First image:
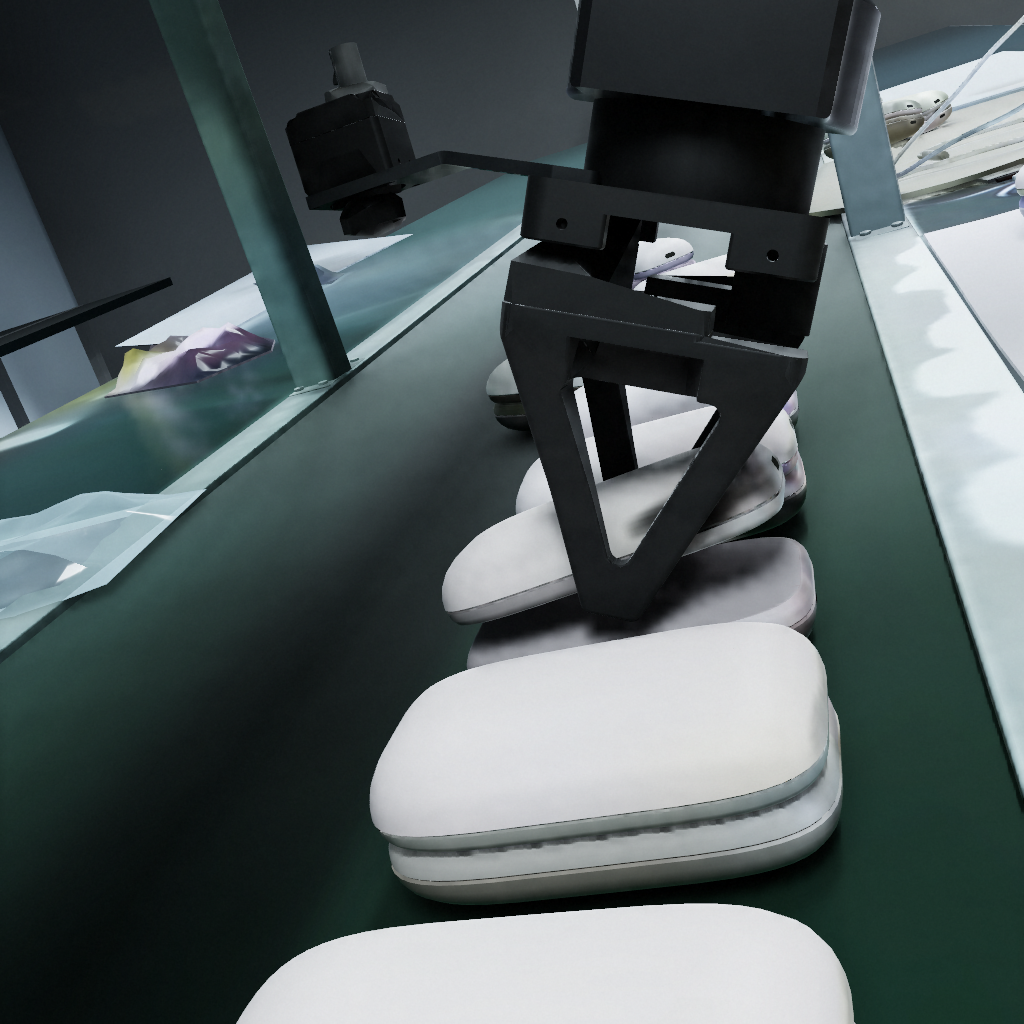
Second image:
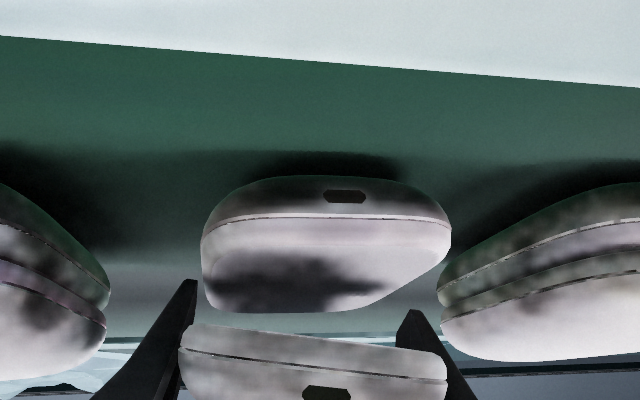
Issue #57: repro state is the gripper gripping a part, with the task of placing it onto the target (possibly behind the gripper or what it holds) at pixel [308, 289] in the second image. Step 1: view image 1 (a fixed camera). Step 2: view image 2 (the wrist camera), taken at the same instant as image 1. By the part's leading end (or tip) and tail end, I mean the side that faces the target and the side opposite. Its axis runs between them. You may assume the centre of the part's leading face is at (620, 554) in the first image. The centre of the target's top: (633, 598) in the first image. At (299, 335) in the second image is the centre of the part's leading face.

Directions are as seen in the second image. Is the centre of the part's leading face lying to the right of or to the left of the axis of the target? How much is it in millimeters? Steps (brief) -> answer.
Leading end at (299, 335), target at (308, 289)
Gap along the axis ≈ 12.3 mm
Pushed straight on, it lands at (298, 289)
Its miss has a component of 9.8 px to the left
Scale that way ≈ 3.63 px/mm
Offset = 9.8 / 3.63 = 2.7 mm
Answer: left, 2.7 mm
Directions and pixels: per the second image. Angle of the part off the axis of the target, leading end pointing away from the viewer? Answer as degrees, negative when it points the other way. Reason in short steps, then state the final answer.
If it were straight, the part would be seen about 84° from end-on
It's seen about 90° from end-on
Its tail end leans 90 - 84 = 6° away from the viewer, so its leading end points toward the viewer
Answer: -6
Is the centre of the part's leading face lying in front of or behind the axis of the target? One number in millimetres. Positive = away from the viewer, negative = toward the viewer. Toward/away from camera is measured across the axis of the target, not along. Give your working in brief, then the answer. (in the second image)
The second image: leading end at (299, 335), target at (308, 289)
The first image: leading end at (620, 554), target at (633, 598)
Let g be the gap along the axis, d the offset away from the second image's camera, and s the offset to the right in the second image
s ≈ -2.7 mm
In the second image it looks 12.1 mm out along the axis: 0.98 g + 0.18 d = 12.1
In the first image it looks 0.1 mm across the axis (right is positive): -1.0 d - 0.07 s = 0.1
Solving: g = 12.3 mm, d = 0.1 mm
Answer: 0.1
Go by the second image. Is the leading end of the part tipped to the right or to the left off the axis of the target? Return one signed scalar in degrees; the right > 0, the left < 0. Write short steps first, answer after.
Leading end at (299, 335)
10 mm back along its center line: (294, 374)
If it were straight, that would be at (300, 374)
The difference has a component of 6.0 px to the left
At about 3.83 px/mm, that's 6.0 / 3.83 = 1.6 mm
Its tail end leans asin(1.6 / 10) = 9° that way, so its leading end points to the right
Answer: 9
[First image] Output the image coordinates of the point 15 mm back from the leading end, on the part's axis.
(600, 504)
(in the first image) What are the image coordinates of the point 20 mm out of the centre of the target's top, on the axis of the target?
(613, 532)
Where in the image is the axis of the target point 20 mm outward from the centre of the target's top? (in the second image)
(310, 365)
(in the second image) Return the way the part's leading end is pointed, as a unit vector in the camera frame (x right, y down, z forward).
[0.12, -0.96, 0.25]
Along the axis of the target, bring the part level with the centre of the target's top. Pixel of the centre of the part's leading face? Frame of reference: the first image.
(633, 594)
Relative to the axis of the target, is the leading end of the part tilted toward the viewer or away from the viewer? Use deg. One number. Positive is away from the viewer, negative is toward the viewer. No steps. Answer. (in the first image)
-9
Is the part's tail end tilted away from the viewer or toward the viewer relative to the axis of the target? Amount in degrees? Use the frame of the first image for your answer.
away, 9 degrees
